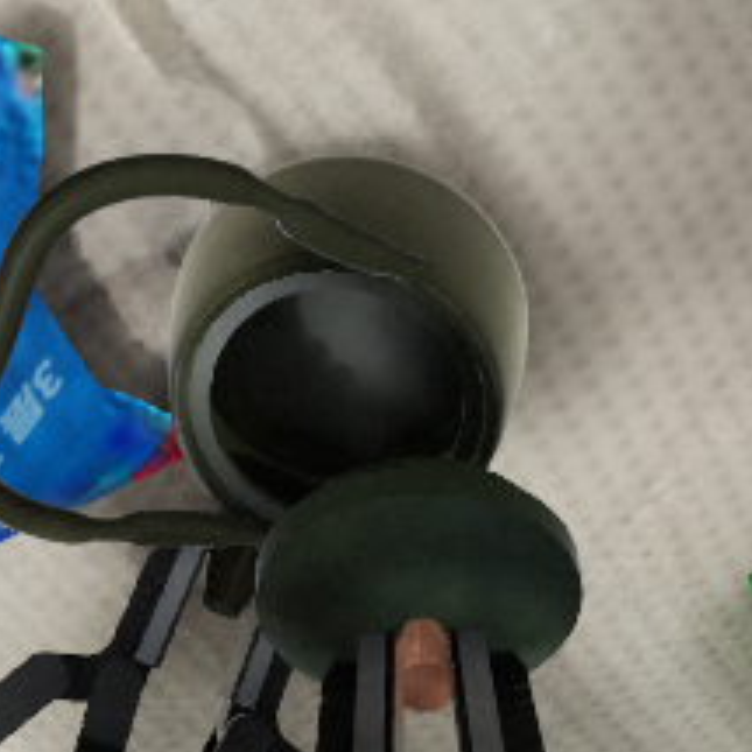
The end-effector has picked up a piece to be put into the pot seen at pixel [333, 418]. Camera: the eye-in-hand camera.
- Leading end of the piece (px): (417, 557)
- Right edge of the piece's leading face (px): (548, 559)
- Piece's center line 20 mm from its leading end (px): (421, 632)
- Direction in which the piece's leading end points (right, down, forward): [-0.12, -0.63, 0.77]
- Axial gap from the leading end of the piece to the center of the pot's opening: 0.0274 m
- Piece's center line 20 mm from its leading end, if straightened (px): (418, 616)
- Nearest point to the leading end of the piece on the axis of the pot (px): (324, 479)

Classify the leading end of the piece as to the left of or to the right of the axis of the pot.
Right

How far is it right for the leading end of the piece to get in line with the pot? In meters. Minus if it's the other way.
-0.0198

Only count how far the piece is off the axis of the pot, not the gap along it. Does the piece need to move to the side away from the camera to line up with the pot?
No

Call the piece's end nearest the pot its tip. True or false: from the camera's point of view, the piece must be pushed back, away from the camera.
False

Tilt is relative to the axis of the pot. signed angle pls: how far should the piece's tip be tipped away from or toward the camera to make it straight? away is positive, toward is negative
+12.8°
